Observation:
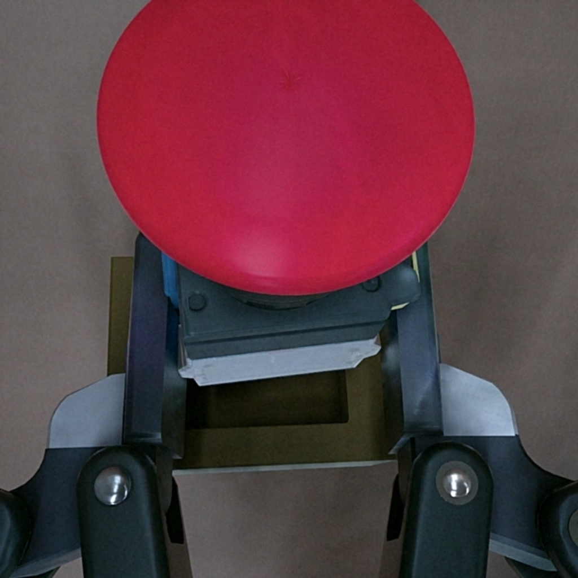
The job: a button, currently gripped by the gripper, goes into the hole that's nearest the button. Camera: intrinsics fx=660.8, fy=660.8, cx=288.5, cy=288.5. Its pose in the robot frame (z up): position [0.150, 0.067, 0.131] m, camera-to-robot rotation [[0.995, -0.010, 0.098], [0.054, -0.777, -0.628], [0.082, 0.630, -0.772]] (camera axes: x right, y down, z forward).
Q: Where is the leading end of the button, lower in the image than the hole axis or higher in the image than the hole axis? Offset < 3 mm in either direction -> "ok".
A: higher
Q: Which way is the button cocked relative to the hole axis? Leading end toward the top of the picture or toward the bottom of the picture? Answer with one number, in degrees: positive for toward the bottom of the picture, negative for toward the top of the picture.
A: 1
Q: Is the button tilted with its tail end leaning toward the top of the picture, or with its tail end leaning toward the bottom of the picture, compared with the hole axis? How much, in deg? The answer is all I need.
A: 1 deg up
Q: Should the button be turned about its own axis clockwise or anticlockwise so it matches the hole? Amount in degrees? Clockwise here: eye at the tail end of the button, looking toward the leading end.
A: 5 deg clockwise
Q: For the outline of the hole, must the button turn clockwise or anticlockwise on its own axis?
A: clockwise
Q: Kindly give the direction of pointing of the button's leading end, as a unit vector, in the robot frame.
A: [0.04, -0.84, -0.54]
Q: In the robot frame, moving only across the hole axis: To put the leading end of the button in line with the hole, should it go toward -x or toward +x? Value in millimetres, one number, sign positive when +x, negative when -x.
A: -1.1
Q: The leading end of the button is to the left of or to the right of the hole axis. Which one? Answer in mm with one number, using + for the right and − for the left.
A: 0.8
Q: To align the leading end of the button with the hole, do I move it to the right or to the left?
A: left
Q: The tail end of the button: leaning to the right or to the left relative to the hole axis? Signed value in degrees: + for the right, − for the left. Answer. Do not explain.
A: -2
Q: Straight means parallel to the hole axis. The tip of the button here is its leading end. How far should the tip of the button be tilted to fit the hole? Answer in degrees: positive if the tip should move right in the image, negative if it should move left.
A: -2°
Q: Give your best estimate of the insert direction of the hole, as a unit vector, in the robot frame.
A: [0.00, -0.83, -0.55]
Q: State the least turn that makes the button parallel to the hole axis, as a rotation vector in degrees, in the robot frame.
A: [1, 1, -2]
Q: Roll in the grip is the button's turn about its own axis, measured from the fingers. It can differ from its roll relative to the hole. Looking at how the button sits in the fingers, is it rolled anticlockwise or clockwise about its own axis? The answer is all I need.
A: anticlockwise
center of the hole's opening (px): (261, 354)
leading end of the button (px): (269, 313)
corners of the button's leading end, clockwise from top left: (187, 258), (333, 243), (354, 369), (199, 388)
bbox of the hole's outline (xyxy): [176, 284, 349, 429]
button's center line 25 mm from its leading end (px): (272, 273)
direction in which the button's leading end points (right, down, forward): [-0.05, 0.31, 0.95]
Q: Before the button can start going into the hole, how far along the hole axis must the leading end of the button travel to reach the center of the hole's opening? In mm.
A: Unclear from nearly end-on: probably 10 to 26 mm. A look from the side would help.
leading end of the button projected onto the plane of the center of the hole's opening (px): (265, 329)
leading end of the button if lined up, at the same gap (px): (265, 339)
